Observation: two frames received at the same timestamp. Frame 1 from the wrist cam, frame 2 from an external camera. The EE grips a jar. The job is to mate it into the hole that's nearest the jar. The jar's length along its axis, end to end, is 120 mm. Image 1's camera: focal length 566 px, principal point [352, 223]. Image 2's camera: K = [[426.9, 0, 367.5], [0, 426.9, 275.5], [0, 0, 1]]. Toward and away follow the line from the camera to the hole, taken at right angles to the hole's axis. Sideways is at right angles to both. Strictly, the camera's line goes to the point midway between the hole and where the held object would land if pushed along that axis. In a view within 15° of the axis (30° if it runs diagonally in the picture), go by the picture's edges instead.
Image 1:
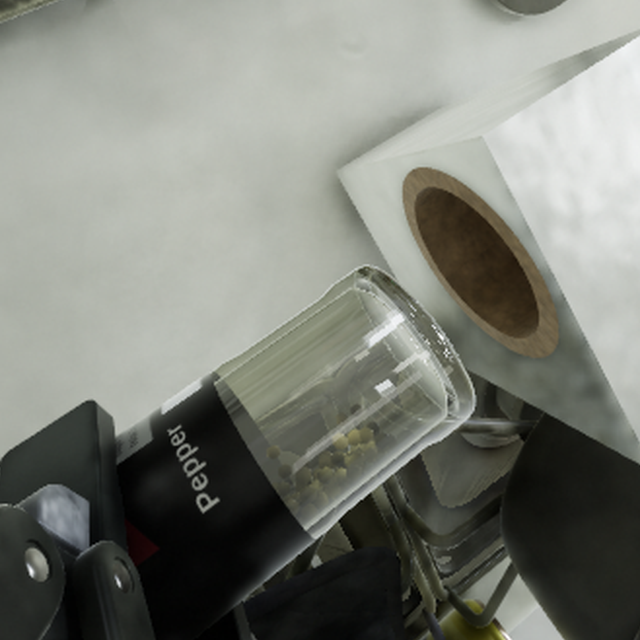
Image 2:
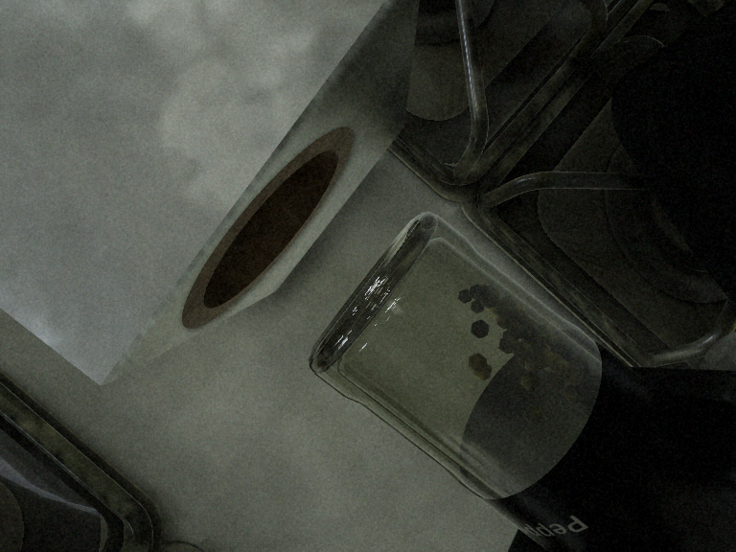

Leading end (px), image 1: [419, 333]
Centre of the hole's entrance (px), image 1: [470, 263]
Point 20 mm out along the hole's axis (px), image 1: [410, 306]
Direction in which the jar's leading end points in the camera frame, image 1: [0.81, -0.54, 0.24]
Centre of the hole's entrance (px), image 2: [276, 230]
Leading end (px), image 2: [362, 282]
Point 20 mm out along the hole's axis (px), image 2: [342, 283]
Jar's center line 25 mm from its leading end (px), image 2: [451, 352]
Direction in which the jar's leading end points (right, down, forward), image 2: [-0.79, -0.61, -0.02]
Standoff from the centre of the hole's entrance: 23 mm
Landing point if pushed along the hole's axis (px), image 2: [279, 215]
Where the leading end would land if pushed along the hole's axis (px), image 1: [492, 280]
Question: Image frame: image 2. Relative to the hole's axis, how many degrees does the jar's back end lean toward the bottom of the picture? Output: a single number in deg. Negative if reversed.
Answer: -1
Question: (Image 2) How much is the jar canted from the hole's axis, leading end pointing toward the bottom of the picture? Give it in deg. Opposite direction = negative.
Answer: 1
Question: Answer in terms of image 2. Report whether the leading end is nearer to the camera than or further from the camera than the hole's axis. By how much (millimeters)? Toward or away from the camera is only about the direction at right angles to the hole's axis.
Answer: Nearer, 8 mm
